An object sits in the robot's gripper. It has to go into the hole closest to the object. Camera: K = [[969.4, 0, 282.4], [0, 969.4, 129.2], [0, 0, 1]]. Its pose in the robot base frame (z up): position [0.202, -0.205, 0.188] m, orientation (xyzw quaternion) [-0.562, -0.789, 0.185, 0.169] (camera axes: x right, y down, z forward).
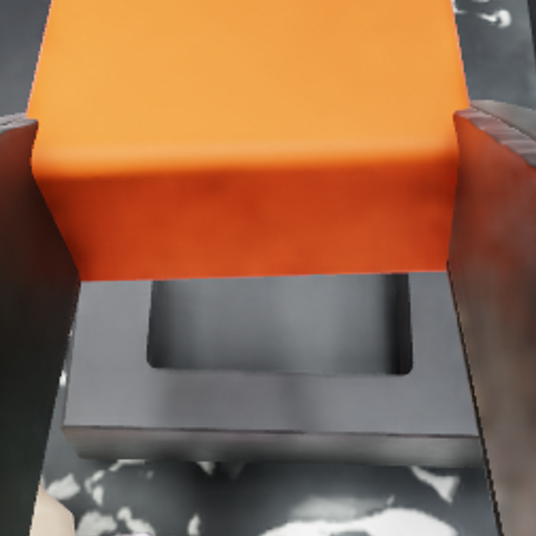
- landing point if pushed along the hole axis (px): (247,318)
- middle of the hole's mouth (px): (281,279)

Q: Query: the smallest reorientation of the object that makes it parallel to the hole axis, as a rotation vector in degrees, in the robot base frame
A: [-10, 9, 0]
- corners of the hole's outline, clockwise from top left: (159,189), (404,198), (414,375), (145,368)

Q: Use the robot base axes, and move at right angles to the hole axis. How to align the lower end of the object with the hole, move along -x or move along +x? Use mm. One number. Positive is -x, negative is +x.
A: 8.6

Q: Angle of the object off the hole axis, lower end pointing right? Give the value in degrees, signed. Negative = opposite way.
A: 7

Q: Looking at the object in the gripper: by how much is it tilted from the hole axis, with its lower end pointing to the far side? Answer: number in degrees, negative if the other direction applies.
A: -11

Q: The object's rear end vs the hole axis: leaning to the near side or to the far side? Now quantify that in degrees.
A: far side, 11°
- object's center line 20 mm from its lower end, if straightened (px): (268,83)
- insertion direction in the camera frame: [-0.06, 0.48, 0.87]
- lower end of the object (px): (260,170)

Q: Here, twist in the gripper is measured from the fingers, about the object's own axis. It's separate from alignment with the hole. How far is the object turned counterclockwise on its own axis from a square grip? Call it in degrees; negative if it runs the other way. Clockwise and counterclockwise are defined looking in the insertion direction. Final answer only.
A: 0

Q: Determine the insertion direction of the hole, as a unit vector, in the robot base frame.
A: [0.00, 0.00, -1.00]

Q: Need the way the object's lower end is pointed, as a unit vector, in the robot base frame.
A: [0.16, 0.17, -0.97]

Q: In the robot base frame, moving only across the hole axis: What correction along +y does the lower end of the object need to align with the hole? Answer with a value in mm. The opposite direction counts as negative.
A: 3.3
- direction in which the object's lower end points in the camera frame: [0.05, 0.65, 0.76]

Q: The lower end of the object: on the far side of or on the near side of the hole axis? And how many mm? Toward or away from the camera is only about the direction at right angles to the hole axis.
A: near side, 7.8 mm
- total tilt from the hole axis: 13°
